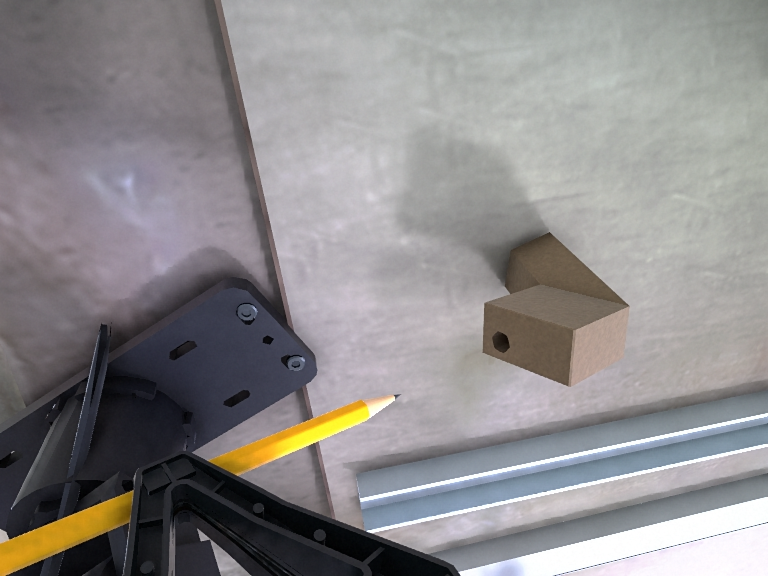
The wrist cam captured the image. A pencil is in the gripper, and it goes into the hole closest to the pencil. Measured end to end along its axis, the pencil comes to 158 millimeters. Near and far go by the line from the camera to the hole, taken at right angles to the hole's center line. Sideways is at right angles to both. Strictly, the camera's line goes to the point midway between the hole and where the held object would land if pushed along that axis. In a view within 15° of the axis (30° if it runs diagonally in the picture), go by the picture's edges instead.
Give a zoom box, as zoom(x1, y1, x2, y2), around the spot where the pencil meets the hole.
zoom(270, 200, 530, 460)
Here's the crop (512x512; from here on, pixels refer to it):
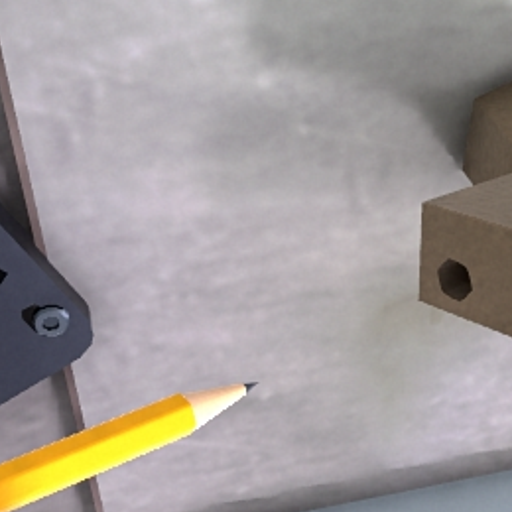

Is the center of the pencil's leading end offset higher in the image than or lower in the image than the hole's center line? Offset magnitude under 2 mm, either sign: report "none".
lower

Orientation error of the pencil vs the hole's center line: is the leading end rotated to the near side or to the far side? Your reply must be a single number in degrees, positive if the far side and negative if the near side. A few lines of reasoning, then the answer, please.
If it were straight, the pencil would be seen about 55° from end-on
It's seen about 57° from end-on
Its tail end leans 57 - 55 = 2° to the far side, so its leading end points to the near side
=> -2

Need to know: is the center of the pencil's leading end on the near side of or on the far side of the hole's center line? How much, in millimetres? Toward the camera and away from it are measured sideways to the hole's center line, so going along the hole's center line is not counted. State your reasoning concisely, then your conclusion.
Leading end at (258, 382), hole at (454, 280)
Gap along the axis ≈ 51.4 mm
Pushed straight in, it lands at (447, 302)
Its miss has a component of 16.0 px to the far side
Scale that way ≈ 3.58 px/mm
Offset = 16.0 / 3.58 = 4.5 mm
=> far side, 4.5 mm

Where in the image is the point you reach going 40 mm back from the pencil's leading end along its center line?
(56, 466)

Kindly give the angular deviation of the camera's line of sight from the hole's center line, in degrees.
43°

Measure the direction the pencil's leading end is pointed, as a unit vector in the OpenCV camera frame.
[0.80, -0.21, 0.57]

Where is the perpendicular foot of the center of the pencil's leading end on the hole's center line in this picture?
(264, 357)

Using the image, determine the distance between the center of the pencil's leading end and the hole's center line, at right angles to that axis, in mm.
5.8 mm
